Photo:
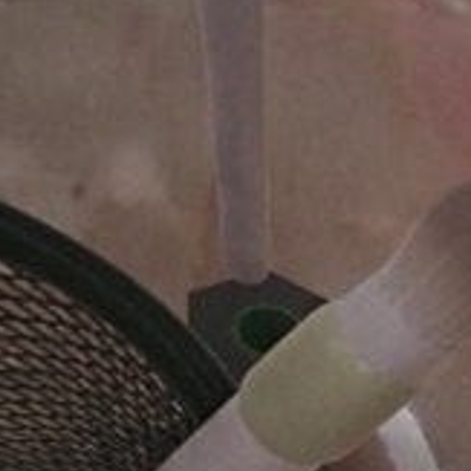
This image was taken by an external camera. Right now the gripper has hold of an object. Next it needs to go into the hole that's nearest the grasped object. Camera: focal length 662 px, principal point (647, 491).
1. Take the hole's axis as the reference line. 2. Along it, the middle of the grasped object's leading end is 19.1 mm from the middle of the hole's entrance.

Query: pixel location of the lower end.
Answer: (247, 275)
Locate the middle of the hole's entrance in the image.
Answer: (269, 331)
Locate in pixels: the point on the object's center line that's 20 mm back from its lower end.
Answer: (242, 182)
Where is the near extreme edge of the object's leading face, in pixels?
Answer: (247, 289)
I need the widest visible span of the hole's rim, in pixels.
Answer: 65
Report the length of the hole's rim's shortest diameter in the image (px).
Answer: 47
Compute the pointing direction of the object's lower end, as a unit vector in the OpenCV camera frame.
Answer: [-0.45, 0.37, 0.81]
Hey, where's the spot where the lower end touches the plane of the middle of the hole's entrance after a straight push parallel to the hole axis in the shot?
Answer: (250, 342)
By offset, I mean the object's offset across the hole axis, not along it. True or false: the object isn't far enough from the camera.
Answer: True
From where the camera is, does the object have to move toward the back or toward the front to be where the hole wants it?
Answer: back
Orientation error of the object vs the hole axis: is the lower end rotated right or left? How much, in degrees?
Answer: 0 deg
